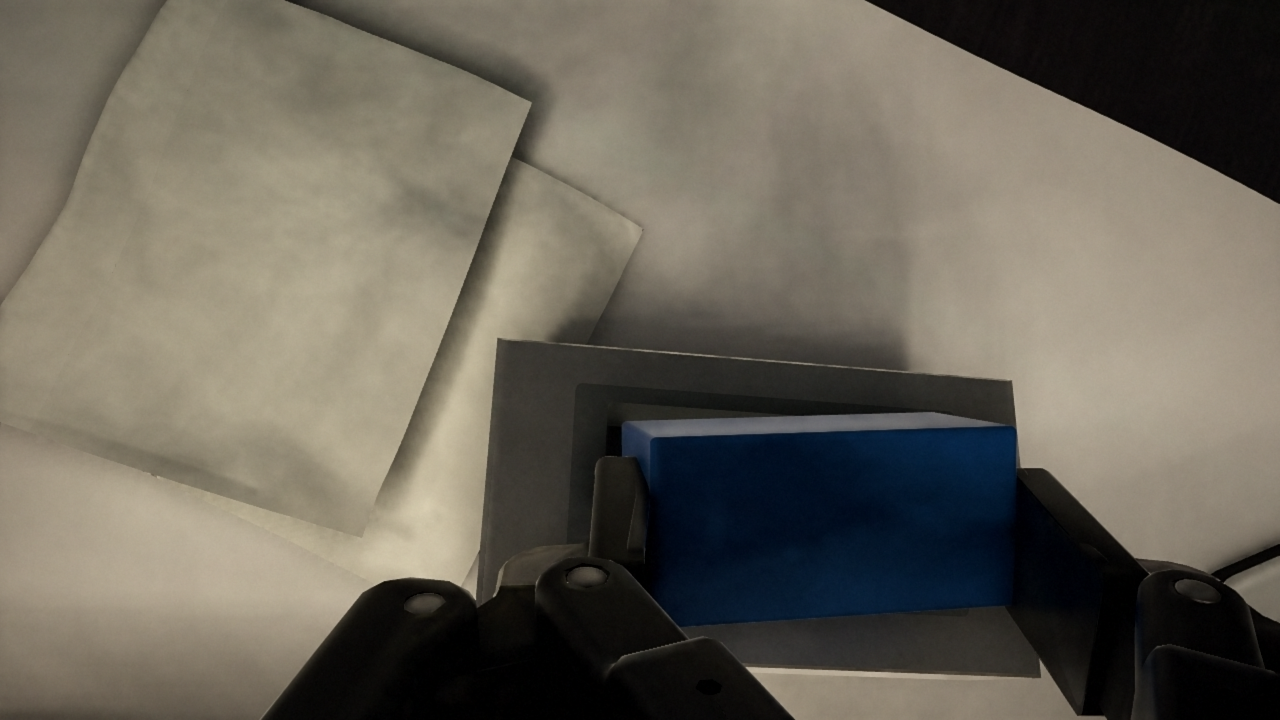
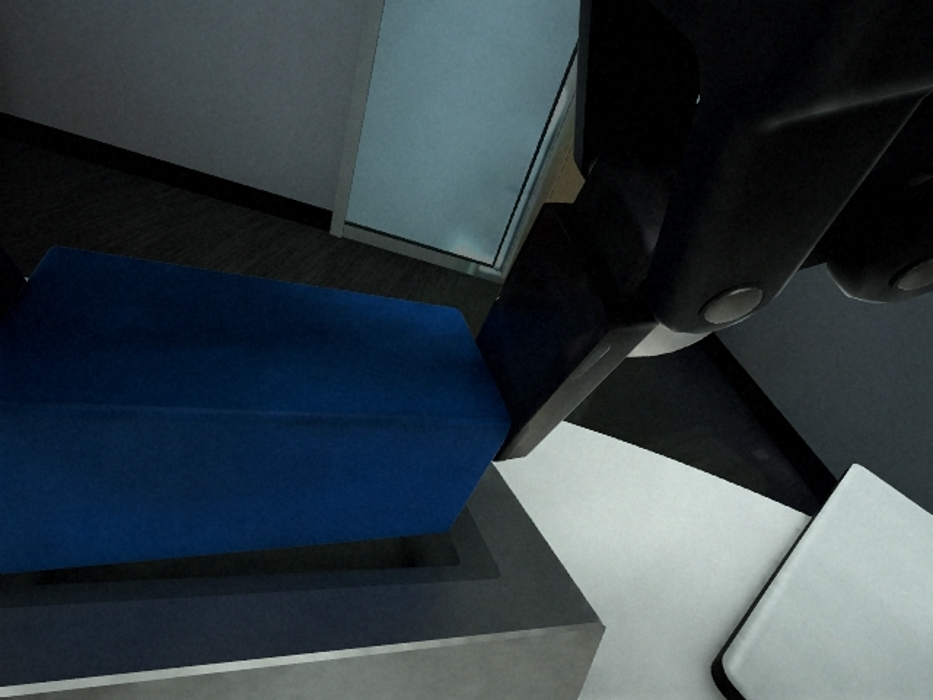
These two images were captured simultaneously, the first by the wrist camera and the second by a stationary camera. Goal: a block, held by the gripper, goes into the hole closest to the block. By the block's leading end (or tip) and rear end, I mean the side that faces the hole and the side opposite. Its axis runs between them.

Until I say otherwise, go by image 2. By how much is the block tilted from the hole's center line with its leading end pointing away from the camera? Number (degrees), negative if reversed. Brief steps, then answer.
If it were straight, the block would be seen about 58° from end-on
It's seen about 37° from end-on
Its rear end leans 58 - 37 = 21° closer to the camera, so its leading end points farther from the camera
So: 21

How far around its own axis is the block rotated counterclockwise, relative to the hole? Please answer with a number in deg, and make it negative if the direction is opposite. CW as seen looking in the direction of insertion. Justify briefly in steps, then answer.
Across its leading end, its midline runs from [36, 475] to [429, 466]
Matched to the hole, that would run from [45, 457] to [433, 480]
So it's rolled about 6° counterclockwise
So: 6

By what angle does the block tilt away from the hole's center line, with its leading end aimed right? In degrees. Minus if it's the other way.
-2

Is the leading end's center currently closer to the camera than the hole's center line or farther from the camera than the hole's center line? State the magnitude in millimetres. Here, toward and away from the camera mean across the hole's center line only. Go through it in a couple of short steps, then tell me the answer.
Image 2: leading end at [268, 470], hole at [262, 502]
Image 1: leading end at [782, 495], hole at [771, 499]
Let g be the gap along the axis, d the offset away from image 2's camera, and s the offset to the right in image 2
s ≈ 0.1 mm
In image 2 it looks 5.1 mm out along the axis: 0.81 g + 0.58 d = 5.1
In image 1 it looks 0.5 mm across the axis (down is positive): -0.81 d + 0.59 s = 0.5
Solving: g = 6.7 mm, d = -0.5 mm
So: closer, 0.5 mm

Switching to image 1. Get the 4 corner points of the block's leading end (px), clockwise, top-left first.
[620, 420], [934, 411], [934, 564], [622, 582]

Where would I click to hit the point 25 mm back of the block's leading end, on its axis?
[832, 522]

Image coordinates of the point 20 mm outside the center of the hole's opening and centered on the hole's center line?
[804, 476]

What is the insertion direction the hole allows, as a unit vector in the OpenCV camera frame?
[-0.16, 0.32, 0.93]

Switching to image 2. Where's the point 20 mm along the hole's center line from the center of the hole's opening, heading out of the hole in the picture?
[278, 395]

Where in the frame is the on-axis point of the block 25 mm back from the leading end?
[292, 358]

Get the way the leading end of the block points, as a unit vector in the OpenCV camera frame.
[-0.37, 0.76, 0.54]

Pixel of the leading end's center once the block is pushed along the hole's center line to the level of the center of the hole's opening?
[263, 504]

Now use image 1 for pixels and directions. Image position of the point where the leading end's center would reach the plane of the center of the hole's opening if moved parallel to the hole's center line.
[772, 501]
